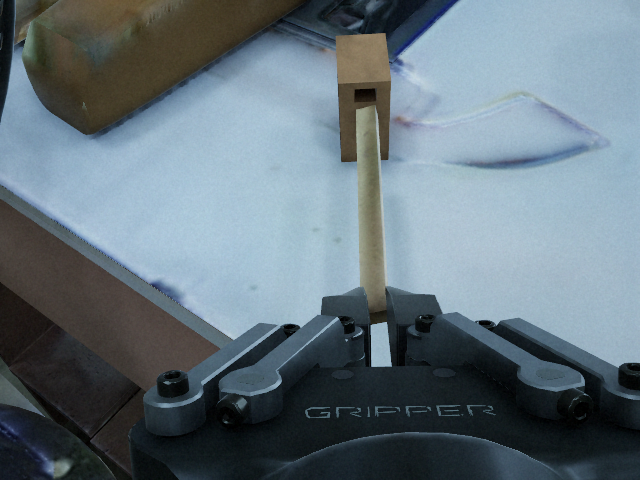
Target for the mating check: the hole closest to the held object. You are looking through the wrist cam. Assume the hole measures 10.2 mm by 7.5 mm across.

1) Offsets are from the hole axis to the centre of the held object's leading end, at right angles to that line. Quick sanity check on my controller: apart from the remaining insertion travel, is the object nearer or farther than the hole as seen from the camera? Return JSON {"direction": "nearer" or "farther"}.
{"direction": "nearer"}
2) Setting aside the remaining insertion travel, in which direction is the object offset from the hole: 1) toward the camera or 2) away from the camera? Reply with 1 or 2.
1
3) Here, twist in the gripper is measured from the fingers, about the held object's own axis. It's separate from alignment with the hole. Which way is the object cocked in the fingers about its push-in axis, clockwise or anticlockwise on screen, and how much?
anticlockwise, 15°
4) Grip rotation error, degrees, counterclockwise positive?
+15°
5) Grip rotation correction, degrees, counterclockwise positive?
-15°
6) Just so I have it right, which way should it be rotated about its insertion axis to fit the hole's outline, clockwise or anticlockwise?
Clockwise
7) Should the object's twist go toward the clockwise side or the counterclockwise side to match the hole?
clockwise
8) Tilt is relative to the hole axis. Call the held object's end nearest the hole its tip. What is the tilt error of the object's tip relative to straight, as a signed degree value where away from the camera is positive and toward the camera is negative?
+5°
